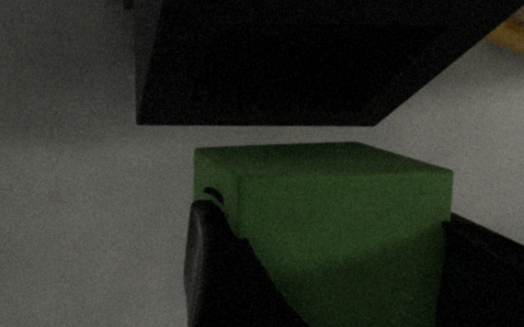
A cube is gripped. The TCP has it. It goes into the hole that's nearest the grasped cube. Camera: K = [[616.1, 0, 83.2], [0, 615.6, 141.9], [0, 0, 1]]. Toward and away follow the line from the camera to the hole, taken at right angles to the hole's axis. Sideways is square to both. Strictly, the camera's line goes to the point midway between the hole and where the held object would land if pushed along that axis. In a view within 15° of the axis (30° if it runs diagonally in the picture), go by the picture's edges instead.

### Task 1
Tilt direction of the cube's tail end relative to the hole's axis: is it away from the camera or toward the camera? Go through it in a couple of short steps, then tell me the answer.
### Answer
If it were straight, the cube would be seen about 73° from end-on
It's seen about 99° from end-on
Its tail end leans 99 - 73 = 26° away from the camera, so its leading end points toward the camera
Answer: Away
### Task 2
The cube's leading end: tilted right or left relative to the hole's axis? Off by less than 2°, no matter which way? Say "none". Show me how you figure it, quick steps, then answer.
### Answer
Leading end at [307, 155]
30 mm back along its center line: [303, 311]
If it were straight, that would be at [327, 325]
The difference has a component of 23.6 px left
At about 5.92 px/mm, that's 23.6 / 5.92 = 4.0 mm
Its tail end leans asin(4.0 / 30) = 8° that way, so its leading end points right
Answer: Right
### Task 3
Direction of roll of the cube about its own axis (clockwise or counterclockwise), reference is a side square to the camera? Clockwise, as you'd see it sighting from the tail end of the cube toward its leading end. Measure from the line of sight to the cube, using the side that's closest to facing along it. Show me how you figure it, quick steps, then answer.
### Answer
Across its leading end, its midline runs from [212, 158] to [400, 152]
Square to the camera, that would run from [210, 153] to [413, 158]
So it's rolled about 22° clockwise
Answer: Clockwise
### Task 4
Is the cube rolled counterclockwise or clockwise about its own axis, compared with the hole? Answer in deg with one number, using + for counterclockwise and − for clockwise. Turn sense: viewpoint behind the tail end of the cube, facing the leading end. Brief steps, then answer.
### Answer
Across its leading end, its midline runs from [212, 158] to [400, 152]
Matched to the hole, that would run from [211, 158] to [402, 153]
So it's rolled about 1° clockwise
Answer: -1
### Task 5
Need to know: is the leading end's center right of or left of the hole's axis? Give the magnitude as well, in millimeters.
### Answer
Left, 0.3 mm
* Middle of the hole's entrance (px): [298, 73]
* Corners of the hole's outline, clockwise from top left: [219, 23], [452, 24], [358, 111], [184, 110]
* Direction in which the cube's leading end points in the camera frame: [-0.03, -0.99, -0.13]
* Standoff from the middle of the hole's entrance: 16.4 mm
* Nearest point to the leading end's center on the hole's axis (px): [308, 154]
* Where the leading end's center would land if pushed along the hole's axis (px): [297, 75]
